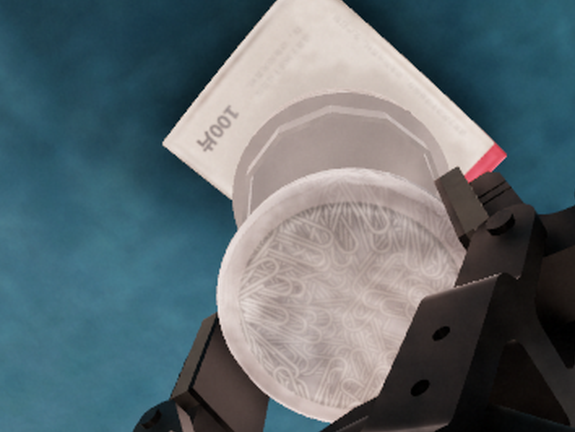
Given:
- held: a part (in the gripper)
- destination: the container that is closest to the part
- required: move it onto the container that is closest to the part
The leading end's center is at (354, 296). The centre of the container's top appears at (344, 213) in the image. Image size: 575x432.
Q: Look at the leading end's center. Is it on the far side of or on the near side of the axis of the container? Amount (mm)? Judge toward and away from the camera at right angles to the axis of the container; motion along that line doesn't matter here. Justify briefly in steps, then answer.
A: Leading end at (354, 296), container at (344, 213)
Gap along the axis ≈ 24.6 mm
Pushed straight on, it lands at (348, 250)
Its miss has a component of 37.0 px to the far side
Scale that way ≈ 3.34 px/mm
Offset = 37.0 / 3.34 = 11.1 mm
Final answer: far side, 11.1 mm
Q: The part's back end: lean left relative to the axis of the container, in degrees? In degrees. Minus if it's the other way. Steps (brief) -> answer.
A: Leading end at (354, 296)
10 mm back along its center line: (351, 313)
If it were straight, that would be at (357, 319)
The difference has a component of 4.8 px left
At about 4.49 px/mm, that's 4.8 / 4.49 = 1.1 mm
Its back end leans asin(1.1 / 10) = 6° that way, so its leading end points right
Final answer: 6
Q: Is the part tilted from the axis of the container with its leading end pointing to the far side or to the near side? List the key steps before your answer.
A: Leading end at (354, 296)
10 mm back along its center line: (351, 313)
If it were straight, that would be at (357, 319)
The difference has a component of 5.8 px to the near side
At about 3.71 px/mm, that's 5.8 / 3.71 = 1.6 mm
Its back end leans asin(1.6 / 10) = 9° that way, so its leading end points to the far side
Final answer: far side
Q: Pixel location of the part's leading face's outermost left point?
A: (228, 305)
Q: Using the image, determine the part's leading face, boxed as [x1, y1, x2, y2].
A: [226, 168, 484, 405]
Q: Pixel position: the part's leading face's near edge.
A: (340, 168)
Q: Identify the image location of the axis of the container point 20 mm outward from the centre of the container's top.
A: (348, 246)
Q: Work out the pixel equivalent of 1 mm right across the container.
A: 3.7
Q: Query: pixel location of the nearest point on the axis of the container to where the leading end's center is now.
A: (350, 255)
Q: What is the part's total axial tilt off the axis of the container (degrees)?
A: 11 degrees
